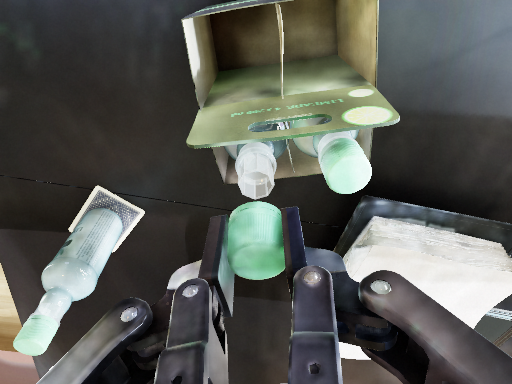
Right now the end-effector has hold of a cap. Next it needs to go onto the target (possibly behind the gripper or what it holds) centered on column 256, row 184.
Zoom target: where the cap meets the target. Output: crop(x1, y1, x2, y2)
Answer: crop(190, 120, 390, 320)
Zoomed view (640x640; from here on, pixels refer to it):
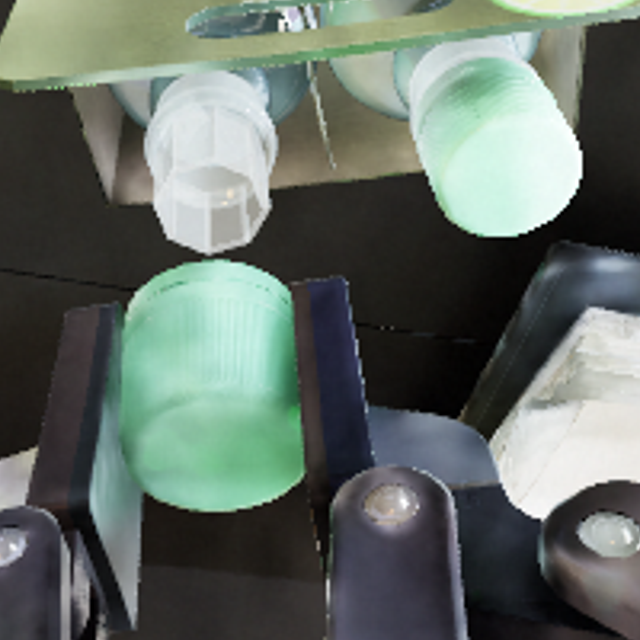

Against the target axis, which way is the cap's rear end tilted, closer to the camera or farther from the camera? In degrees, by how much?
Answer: farther, 6°

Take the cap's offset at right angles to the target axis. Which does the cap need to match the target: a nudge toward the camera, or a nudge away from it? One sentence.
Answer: It needs a nudge away from the camera.

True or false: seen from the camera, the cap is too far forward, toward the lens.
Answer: True
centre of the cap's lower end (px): x=212, y=325
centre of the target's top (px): x=211, y=206
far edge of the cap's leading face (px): x=213, y=385
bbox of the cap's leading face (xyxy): [124, 259, 300, 385]
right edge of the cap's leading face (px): x=301, y=323
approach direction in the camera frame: [-0.01, -0.56, 0.83]
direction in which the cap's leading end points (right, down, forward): [-0.03, -0.64, 0.77]
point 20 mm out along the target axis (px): x=213, y=273
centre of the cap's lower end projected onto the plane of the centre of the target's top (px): x=210, y=179
